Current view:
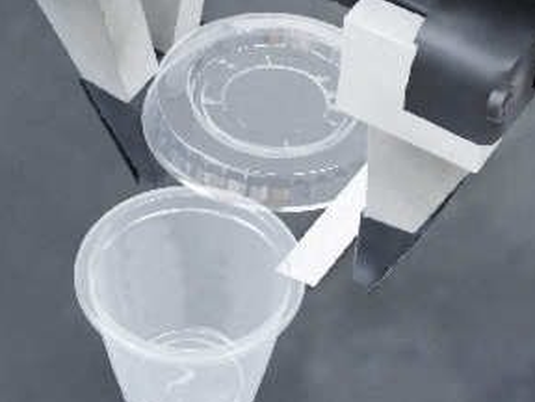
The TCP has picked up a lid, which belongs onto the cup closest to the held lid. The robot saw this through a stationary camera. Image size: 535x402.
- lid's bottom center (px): [273, 119]
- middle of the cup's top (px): [189, 268]
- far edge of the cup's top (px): [193, 182]
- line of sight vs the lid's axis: 48°
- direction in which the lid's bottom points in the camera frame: [-0.03, 0.71, 0.70]
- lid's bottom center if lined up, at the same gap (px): [190, 151]
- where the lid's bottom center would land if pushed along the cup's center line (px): [267, 237]
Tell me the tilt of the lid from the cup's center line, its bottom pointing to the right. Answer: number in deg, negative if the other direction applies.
-2
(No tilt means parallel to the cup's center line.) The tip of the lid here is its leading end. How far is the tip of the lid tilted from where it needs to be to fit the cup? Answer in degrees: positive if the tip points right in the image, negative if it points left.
-2°
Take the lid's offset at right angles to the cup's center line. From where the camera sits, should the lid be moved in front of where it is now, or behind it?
in front
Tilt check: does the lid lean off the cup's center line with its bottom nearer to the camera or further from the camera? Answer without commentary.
nearer
